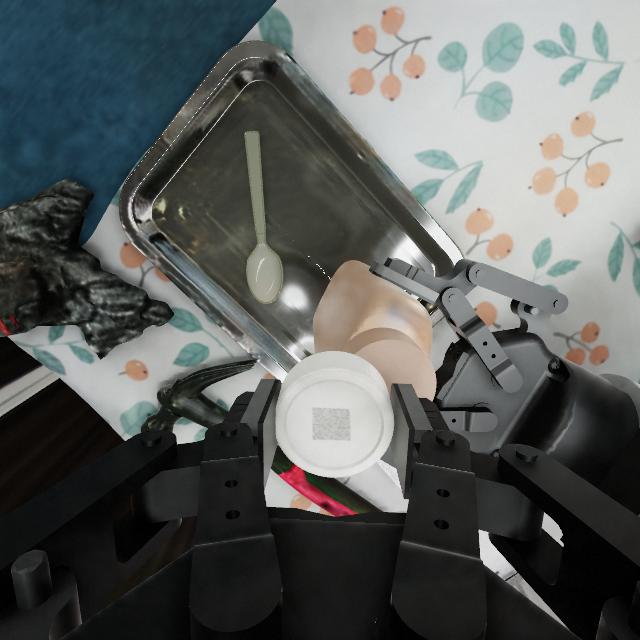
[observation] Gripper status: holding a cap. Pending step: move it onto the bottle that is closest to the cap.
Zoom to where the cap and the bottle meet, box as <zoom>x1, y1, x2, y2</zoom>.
<zoom>150, 240, 490, 580</zoom>
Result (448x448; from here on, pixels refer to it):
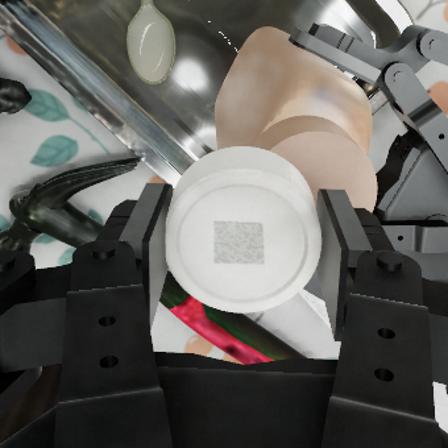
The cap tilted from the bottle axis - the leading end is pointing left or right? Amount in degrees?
Right, 4.0 deg
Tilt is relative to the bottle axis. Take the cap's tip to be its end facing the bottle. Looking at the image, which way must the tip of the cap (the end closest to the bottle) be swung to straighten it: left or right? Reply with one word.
left
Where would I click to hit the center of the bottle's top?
(314, 192)
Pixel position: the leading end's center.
(242, 214)
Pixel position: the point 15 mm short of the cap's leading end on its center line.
(242, 240)
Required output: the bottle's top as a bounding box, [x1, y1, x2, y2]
[251, 131, 377, 250]
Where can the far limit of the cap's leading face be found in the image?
(262, 276)
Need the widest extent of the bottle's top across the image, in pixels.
128 px
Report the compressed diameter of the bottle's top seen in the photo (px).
118 px
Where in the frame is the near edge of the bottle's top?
(296, 134)
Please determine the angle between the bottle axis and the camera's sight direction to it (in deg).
24.6 deg
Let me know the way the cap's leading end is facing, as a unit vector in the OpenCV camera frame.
[0.03, -0.25, 0.97]
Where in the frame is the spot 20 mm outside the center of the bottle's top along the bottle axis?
(329, 222)
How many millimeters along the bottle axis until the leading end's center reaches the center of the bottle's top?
2.9 mm
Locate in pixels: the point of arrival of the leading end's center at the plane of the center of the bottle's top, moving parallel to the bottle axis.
(241, 210)
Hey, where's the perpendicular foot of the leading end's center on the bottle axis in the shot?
(316, 196)
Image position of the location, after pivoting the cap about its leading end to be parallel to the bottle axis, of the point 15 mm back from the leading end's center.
(245, 238)
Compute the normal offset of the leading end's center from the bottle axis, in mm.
21.6 mm
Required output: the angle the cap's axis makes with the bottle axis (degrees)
4.0 deg
